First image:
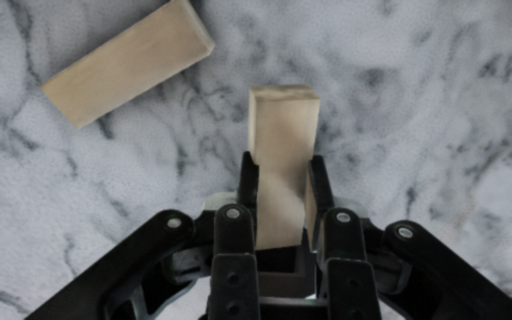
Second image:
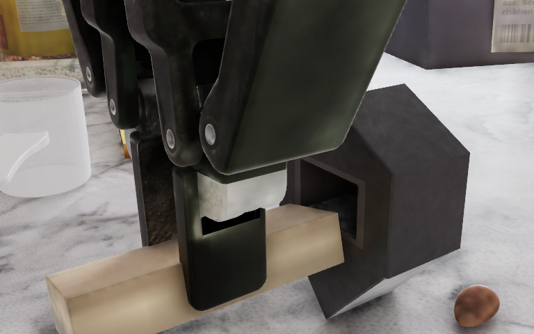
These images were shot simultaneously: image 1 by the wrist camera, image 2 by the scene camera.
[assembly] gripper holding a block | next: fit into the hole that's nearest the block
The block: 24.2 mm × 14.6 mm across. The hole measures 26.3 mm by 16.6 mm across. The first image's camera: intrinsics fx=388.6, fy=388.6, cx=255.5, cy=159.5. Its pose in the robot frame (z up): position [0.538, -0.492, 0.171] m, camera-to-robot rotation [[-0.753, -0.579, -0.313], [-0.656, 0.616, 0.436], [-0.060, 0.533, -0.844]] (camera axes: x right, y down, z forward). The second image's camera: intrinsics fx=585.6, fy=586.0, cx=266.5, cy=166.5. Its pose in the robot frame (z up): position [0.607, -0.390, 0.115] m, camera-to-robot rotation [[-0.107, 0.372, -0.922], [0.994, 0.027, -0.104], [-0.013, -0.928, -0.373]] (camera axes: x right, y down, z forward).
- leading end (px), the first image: (272, 237)
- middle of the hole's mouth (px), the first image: (269, 258)
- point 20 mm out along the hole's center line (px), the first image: (271, 225)
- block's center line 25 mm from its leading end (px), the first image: (275, 196)
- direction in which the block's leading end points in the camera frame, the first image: [-0.03, 0.84, 0.54]
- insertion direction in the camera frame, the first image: [-0.03, 0.84, 0.54]
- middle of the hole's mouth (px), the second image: (327, 197)
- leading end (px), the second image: (316, 231)
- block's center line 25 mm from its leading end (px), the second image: (244, 255)
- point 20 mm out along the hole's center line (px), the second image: (270, 215)
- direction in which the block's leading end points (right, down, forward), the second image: [0.84, -0.21, 0.50]
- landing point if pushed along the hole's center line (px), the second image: (323, 228)
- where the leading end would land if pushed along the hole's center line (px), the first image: (272, 241)
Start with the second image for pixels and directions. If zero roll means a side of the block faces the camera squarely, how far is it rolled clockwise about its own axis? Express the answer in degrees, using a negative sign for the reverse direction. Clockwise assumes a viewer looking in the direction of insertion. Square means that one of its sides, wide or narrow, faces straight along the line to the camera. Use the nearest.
19
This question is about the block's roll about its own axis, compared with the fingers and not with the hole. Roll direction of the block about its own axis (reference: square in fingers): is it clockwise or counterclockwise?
counterclockwise
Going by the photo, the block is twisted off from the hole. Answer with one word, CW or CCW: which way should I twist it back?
CW
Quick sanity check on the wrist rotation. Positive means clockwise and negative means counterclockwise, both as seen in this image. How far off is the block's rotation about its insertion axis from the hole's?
-14°
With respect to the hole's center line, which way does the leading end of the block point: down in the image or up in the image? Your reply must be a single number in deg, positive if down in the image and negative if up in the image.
0
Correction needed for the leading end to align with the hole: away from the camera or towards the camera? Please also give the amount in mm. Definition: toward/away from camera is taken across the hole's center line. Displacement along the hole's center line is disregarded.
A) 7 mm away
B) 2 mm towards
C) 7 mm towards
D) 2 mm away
C
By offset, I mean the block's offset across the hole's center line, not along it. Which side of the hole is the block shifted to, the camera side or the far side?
The far side, 7 mm.
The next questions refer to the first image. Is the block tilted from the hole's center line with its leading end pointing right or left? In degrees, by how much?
0°
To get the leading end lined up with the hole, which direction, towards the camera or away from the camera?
towards
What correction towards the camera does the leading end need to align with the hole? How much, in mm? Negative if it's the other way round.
11
